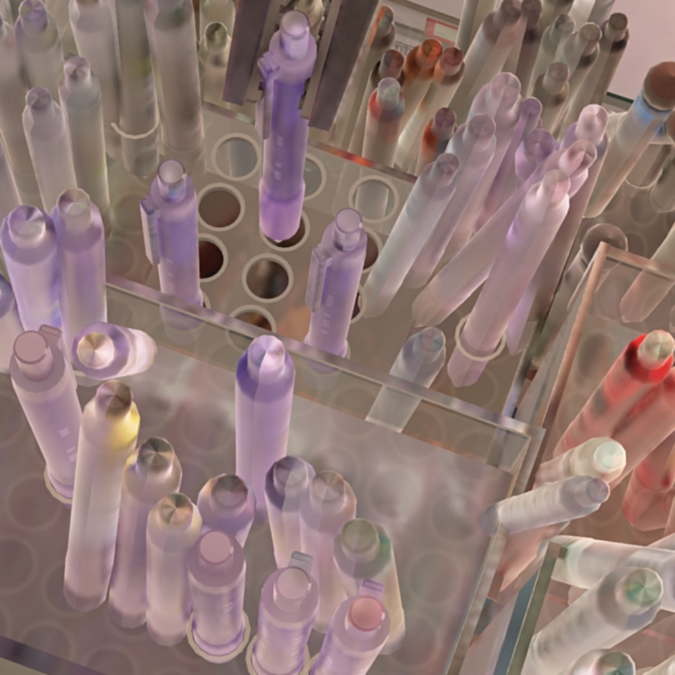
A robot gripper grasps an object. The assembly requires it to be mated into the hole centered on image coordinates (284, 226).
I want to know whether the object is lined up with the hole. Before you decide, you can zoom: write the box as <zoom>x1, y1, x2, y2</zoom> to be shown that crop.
<zoom>190, 150, 340, 300</zoom>
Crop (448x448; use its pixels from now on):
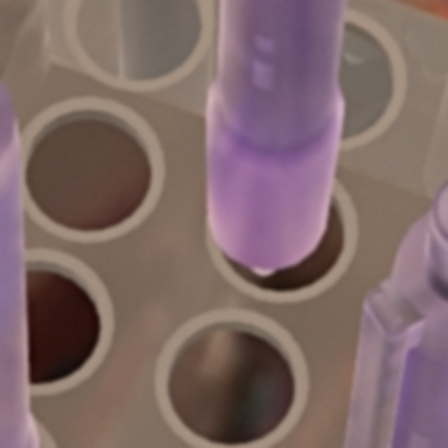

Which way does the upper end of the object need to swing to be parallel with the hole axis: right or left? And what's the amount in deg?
0 degrees

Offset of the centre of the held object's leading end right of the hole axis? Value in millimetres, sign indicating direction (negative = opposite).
-1.4

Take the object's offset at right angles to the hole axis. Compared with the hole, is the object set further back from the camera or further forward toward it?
Further forward
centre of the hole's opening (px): [281, 229]
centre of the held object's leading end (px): [263, 267]
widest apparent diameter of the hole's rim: 129 px
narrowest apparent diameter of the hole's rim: 122 px
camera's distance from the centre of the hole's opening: 57.0 cm

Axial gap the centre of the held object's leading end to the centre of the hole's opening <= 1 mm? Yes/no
no
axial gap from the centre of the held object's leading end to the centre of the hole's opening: 4.9 mm
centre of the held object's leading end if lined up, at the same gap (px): [283, 212]
